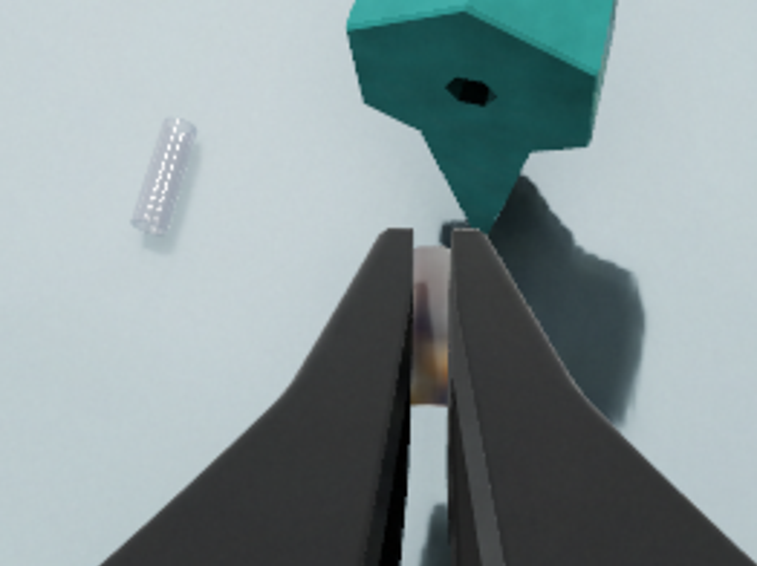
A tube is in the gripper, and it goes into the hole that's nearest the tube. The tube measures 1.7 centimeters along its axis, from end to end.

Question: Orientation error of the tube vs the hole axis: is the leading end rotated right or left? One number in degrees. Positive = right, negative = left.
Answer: -15

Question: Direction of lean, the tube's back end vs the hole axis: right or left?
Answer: Right

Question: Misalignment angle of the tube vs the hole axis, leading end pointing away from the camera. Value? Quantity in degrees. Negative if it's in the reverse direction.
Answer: -9

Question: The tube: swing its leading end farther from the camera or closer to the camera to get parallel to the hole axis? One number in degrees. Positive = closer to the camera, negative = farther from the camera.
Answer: -9

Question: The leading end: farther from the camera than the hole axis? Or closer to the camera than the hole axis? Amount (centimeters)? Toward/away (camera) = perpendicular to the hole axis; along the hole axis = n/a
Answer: 0.67 cm farther

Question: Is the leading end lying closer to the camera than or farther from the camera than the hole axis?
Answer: Farther

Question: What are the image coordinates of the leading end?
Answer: (432, 250)

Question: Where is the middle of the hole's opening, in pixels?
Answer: (470, 92)

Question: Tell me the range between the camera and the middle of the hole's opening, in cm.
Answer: 11.7 cm

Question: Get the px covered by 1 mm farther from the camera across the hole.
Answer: 4.5

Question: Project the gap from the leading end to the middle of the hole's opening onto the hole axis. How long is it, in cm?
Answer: 1.63 cm

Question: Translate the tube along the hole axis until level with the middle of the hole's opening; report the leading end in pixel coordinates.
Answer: (470, 122)

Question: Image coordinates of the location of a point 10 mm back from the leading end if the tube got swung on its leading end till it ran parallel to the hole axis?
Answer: (406, 335)
